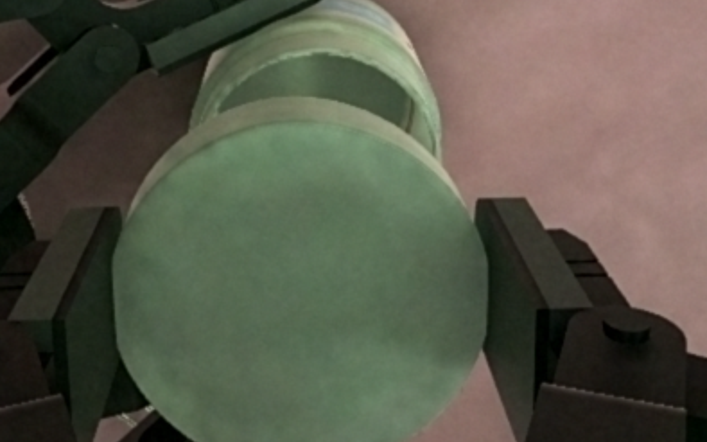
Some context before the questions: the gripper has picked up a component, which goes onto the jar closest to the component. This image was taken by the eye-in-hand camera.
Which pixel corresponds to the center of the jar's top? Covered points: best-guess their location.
(315, 167)

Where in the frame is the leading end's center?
(297, 263)

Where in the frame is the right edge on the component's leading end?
(474, 257)

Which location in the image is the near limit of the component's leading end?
(291, 93)

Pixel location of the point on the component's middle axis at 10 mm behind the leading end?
(297, 294)

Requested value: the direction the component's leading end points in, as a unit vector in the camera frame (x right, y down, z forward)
[0.00, -0.21, 0.98]

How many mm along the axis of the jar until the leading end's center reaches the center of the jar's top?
29.4 mm

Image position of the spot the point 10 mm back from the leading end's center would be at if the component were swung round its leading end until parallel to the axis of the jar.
(298, 295)

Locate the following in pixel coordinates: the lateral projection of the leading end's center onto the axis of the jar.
(319, 238)

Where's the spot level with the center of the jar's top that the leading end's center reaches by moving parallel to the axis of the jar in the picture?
(296, 188)

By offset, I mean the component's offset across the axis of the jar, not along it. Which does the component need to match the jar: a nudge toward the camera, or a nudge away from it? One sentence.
It needs a nudge toward the camera.

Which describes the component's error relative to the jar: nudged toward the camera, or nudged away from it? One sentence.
It's nudged away from the camera.

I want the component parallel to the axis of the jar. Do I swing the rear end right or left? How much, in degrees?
0°

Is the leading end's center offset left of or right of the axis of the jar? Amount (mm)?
left, 3.5 mm

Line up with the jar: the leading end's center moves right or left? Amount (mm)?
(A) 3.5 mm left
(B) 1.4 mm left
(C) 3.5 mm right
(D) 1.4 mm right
C
